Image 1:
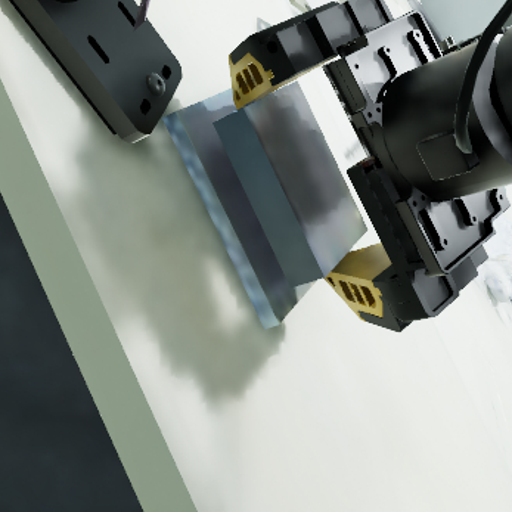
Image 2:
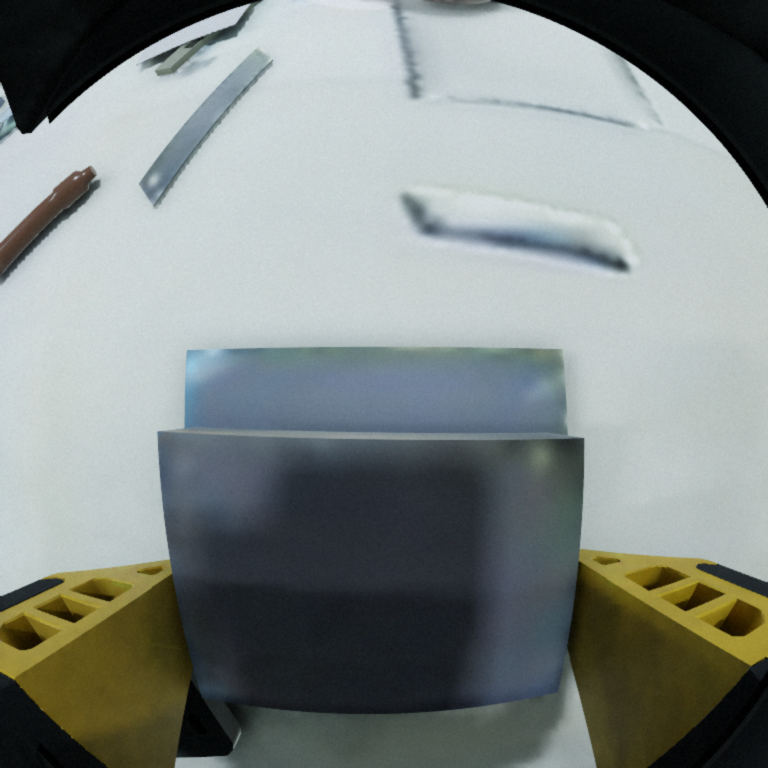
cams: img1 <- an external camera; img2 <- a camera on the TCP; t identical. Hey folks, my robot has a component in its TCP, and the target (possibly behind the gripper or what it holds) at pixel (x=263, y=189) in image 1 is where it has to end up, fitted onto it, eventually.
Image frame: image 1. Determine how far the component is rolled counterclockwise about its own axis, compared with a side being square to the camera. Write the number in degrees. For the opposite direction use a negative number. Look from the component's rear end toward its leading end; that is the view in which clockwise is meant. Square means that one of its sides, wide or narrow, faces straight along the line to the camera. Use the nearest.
6

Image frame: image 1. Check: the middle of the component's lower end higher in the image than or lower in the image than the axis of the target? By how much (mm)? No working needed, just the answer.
lower, 0.5 mm

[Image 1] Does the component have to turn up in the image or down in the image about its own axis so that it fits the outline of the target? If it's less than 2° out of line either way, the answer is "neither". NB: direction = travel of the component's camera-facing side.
neither

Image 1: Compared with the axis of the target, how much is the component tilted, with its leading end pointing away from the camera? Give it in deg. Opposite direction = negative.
4

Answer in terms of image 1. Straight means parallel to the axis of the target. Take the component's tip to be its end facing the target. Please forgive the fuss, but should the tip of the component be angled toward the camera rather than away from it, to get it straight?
Yes

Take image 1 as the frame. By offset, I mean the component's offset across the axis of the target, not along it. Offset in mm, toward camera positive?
9.2 mm

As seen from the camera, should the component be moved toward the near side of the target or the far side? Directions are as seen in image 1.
far
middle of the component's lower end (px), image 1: (279, 183)
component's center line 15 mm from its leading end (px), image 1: (302, 174)
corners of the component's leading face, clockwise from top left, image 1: (210, 119), (268, 93), (339, 240), (290, 287)
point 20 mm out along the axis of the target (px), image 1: (293, 176)
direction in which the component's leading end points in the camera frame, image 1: [-0.74, 0.39, 0.55]
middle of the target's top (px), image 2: (375, 516)
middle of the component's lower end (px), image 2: (374, 563)
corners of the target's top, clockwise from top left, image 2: (186, 349), (563, 345), (557, 644), (201, 649)
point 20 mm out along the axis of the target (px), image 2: (375, 533)
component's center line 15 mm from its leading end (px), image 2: (374, 588)
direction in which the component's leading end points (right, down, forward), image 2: [-0.02, 0.05, 1.00]
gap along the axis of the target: 14.6 mm
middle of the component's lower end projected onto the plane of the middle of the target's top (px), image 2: (375, 547)
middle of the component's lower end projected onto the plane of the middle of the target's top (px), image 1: (256, 193)

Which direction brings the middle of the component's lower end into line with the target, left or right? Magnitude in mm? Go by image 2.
right, 0.3 mm
